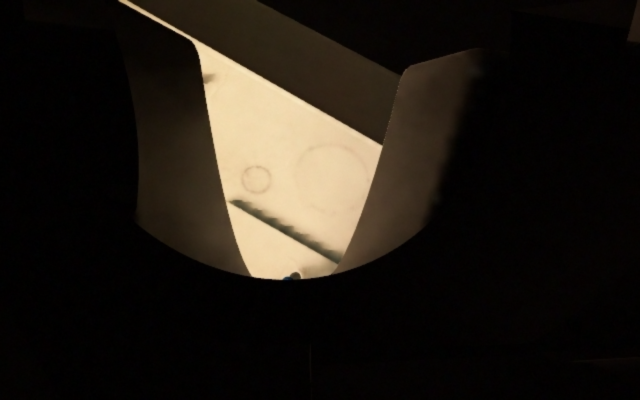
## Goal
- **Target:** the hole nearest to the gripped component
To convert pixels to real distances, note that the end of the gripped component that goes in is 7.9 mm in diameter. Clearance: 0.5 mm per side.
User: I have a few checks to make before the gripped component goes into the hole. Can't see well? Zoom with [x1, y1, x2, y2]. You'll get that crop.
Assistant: [230, 230, 330, 330]
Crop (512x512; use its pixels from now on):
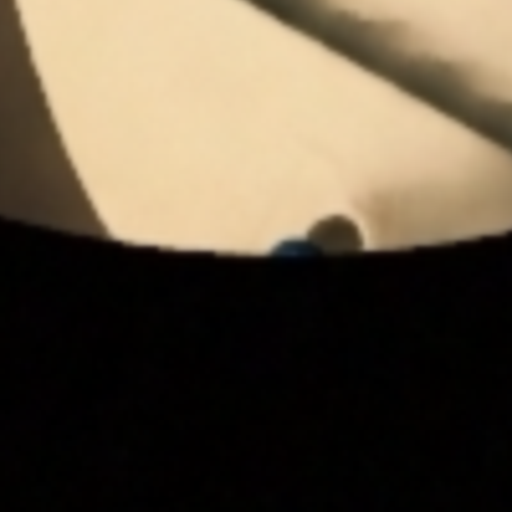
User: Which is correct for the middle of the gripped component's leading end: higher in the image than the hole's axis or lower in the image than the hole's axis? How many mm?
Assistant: lower, 0.9 mm
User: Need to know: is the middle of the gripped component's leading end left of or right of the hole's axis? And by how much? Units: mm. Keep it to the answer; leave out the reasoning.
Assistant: left, 5.5 mm
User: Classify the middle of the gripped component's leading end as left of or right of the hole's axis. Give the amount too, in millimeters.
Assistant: left, 5.5 mm
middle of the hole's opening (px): (336, 251)
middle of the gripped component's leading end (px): (294, 269)
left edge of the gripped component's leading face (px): (260, 270)
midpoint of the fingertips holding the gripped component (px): (295, 305)
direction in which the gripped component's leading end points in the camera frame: [-0.16, 0.01, 0.99]
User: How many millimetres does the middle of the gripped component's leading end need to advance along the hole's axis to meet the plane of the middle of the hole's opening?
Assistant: Unclear when looking along the axis: probably 4 to 21 mm. A side view would help.
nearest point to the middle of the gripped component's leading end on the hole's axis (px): (342, 260)
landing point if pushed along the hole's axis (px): (293, 259)
